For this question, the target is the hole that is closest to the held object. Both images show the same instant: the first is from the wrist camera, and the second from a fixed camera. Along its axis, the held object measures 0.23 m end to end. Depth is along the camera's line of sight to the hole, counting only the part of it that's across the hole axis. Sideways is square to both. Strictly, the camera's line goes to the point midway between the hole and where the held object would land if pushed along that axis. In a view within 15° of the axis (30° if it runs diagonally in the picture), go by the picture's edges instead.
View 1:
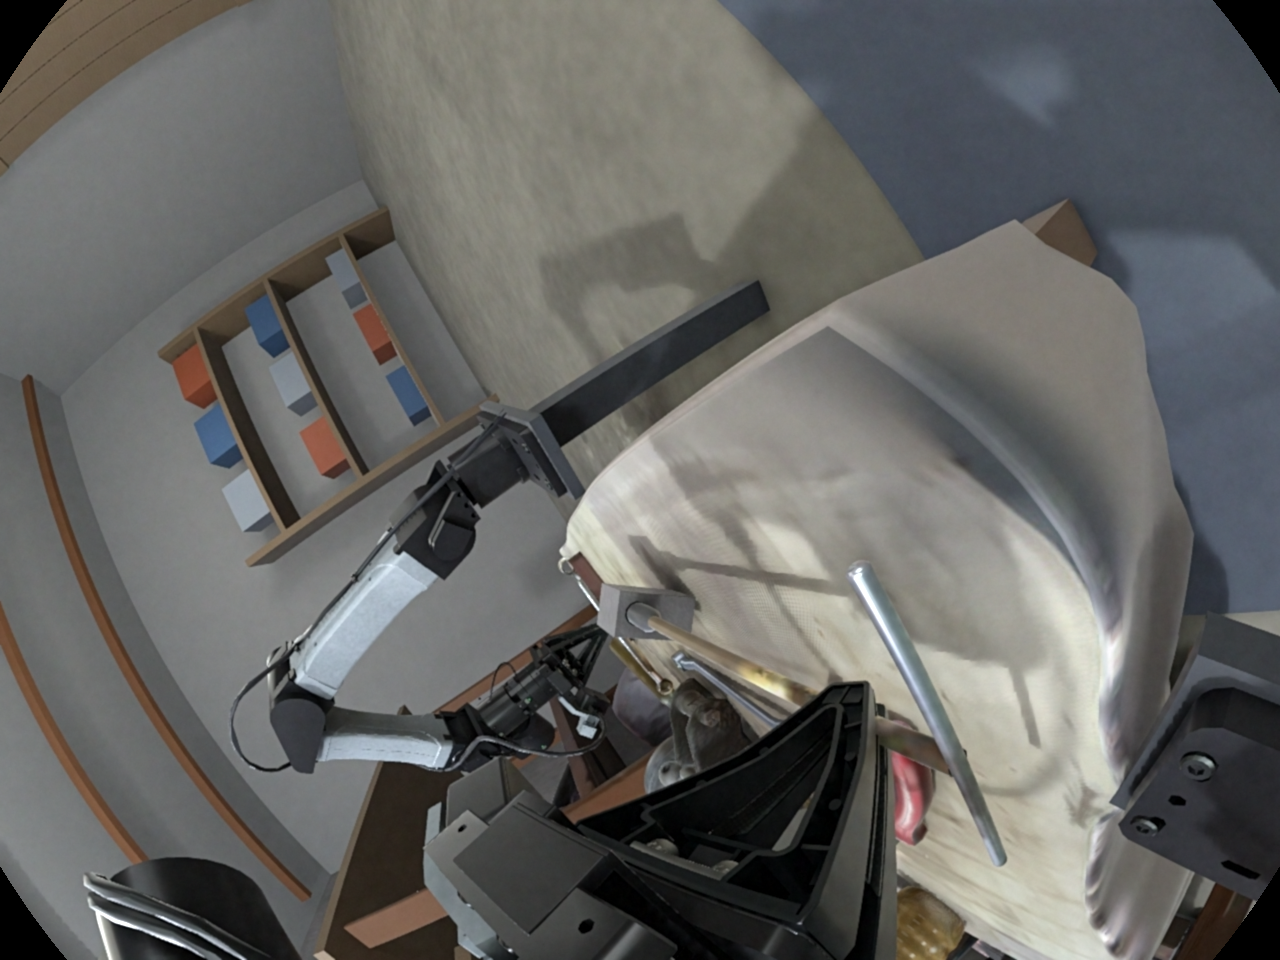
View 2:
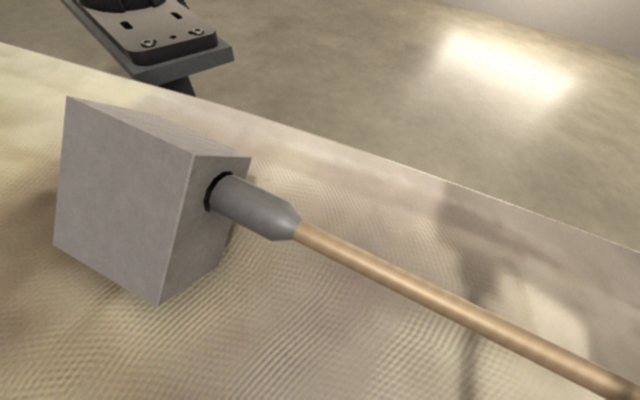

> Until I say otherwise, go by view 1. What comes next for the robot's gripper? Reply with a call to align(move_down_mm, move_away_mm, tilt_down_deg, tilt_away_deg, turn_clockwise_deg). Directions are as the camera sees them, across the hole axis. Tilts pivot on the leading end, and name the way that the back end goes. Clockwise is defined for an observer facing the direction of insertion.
align(0.1, 0.2, 0, -1, 0)
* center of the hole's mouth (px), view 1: (637, 613)
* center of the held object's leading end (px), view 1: (638, 613)
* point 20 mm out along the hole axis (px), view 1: (648, 619)
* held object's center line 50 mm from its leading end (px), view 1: (668, 629)
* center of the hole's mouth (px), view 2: (221, 192)
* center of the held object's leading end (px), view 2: (224, 193)
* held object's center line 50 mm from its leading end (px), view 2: (362, 262)
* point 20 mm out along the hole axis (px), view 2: (272, 217)
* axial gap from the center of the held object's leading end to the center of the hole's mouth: 0.13 cm
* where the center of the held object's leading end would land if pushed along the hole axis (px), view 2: (221, 192)
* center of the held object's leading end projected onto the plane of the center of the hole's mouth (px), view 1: (637, 613)
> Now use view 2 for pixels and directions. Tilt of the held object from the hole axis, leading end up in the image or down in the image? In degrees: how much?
up, 0.8°
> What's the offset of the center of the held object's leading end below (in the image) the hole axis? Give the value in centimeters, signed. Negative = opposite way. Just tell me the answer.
-0.02
